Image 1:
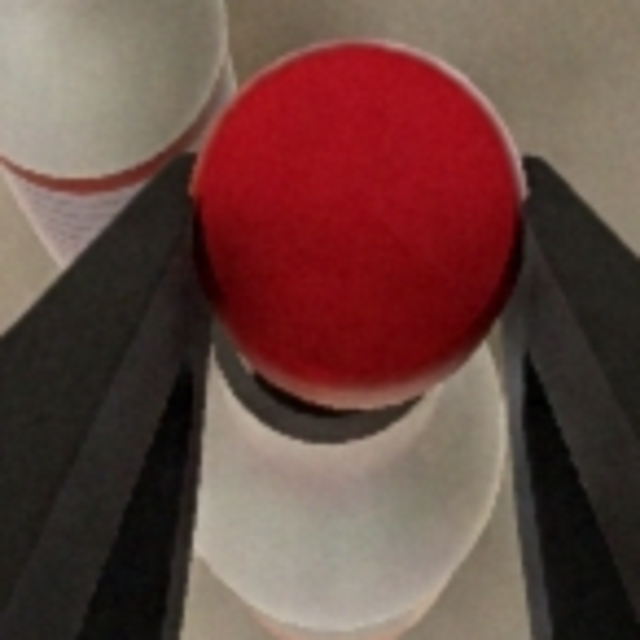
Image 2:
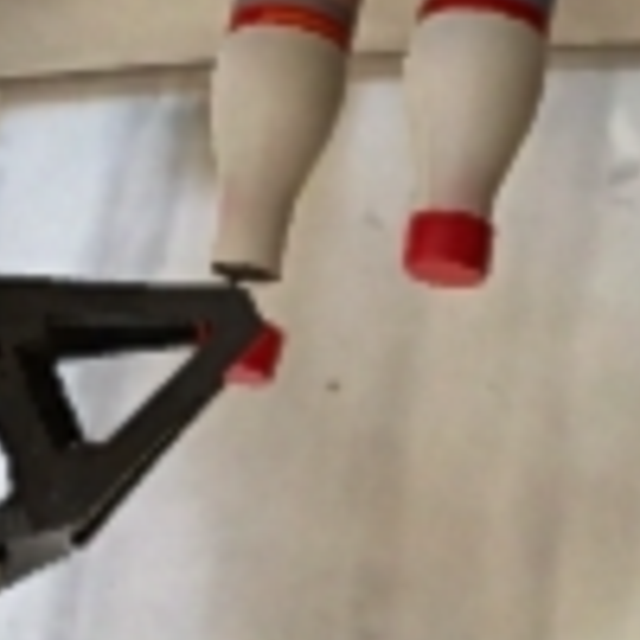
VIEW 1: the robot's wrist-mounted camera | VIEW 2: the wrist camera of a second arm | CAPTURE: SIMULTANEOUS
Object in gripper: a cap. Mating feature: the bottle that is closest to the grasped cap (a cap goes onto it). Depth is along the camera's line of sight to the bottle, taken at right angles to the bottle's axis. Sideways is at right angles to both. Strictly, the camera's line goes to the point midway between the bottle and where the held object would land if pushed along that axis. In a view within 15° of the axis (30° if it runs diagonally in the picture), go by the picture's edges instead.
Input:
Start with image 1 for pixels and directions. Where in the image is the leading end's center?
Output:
(357, 233)
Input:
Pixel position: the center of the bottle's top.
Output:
(330, 308)
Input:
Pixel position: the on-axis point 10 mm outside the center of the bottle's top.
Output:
(328, 278)
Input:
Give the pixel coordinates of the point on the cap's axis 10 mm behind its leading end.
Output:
(358, 211)
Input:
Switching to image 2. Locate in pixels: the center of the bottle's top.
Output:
(245, 273)
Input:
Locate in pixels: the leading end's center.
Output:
(245, 325)
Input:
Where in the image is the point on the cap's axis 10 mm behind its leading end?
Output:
(236, 359)
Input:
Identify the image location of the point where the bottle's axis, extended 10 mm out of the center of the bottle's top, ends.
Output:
(240, 307)
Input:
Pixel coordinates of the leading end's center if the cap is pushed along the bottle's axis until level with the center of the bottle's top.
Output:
(252, 277)
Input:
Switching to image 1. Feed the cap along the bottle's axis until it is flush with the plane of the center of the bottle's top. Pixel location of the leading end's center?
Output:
(356, 279)
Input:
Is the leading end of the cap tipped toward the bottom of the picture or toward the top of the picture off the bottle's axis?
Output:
Up
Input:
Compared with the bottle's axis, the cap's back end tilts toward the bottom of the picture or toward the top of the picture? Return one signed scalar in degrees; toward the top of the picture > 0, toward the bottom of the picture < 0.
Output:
-6.9
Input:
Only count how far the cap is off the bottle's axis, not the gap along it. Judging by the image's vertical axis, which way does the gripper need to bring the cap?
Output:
Down
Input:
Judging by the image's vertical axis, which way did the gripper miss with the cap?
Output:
Up
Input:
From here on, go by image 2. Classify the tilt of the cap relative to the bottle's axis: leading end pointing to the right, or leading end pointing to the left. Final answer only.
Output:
Right
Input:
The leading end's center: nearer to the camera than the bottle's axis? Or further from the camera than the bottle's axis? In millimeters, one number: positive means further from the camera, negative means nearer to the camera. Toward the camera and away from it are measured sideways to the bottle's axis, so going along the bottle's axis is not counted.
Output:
2.4
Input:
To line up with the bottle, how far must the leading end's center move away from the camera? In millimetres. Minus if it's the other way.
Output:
-2.4
